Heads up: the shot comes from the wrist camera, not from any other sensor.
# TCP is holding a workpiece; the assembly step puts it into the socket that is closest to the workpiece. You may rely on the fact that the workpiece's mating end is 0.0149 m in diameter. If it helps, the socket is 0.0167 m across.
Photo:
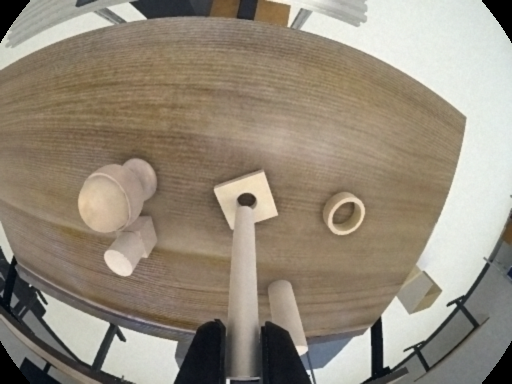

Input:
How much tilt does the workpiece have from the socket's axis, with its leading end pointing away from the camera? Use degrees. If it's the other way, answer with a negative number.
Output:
-9
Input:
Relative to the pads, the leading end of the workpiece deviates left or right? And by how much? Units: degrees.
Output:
0°
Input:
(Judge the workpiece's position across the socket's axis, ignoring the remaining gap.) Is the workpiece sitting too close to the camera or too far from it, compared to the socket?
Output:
Too far
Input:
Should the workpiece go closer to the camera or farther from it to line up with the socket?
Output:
Closer
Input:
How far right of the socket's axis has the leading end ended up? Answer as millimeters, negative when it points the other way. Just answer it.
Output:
-2
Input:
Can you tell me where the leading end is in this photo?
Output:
(244, 213)
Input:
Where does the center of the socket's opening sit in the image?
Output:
(246, 202)
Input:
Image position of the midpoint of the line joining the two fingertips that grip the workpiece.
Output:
(242, 333)
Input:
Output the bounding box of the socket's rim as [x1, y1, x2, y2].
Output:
[236, 193, 256, 211]
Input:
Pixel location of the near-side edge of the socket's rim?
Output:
(246, 192)
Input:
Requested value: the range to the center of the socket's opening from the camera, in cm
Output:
17.7 cm
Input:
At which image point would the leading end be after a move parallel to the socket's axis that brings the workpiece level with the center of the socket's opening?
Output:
(244, 204)
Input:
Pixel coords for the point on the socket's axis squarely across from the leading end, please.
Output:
(247, 211)
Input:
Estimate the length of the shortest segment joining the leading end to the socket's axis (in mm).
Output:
3 mm
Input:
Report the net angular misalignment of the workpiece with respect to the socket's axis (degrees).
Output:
9°
